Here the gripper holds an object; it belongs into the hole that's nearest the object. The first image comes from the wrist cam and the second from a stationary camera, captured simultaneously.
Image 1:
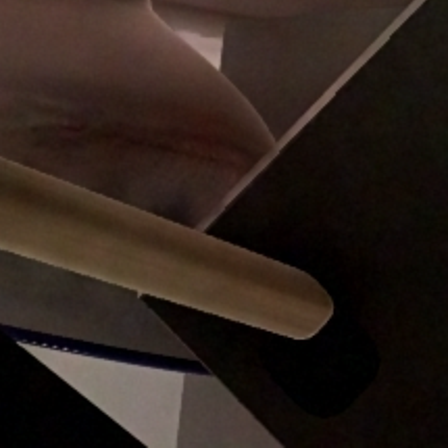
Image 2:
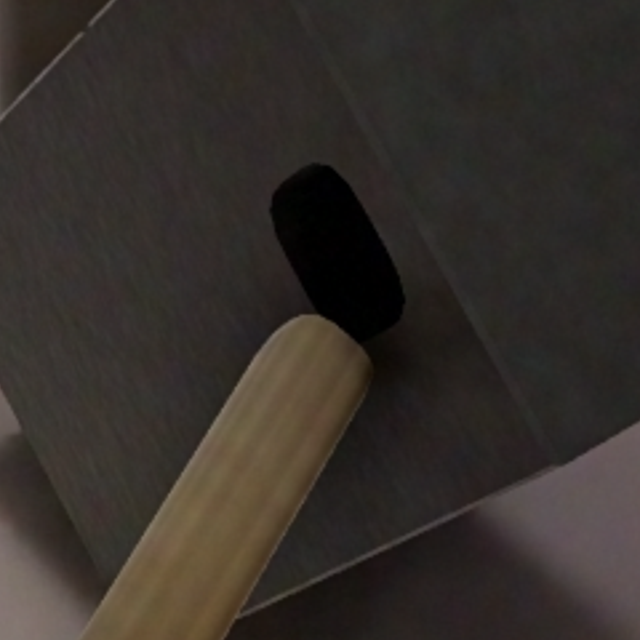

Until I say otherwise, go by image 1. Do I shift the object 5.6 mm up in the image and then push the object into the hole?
No. That move goes the wrong way. Swing the object's tail end 25.3° right and 9.3° down in the image, pivoting on its leading end. Move the object 5.6 mm down in the image. Then slide it straight in.

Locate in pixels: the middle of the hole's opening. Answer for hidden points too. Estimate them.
(319, 355)

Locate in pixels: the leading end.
(305, 306)

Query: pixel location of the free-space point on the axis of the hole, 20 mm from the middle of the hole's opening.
(337, 369)

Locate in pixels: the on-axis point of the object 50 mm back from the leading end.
(114, 241)

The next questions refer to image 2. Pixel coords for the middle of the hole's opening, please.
(335, 254)

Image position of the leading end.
(327, 346)

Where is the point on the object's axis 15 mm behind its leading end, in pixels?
(230, 507)

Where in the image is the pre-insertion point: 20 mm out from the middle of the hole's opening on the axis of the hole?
(88, 381)

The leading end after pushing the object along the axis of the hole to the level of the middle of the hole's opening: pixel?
(353, 332)

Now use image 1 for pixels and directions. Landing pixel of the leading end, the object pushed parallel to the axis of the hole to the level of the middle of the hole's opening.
(304, 305)
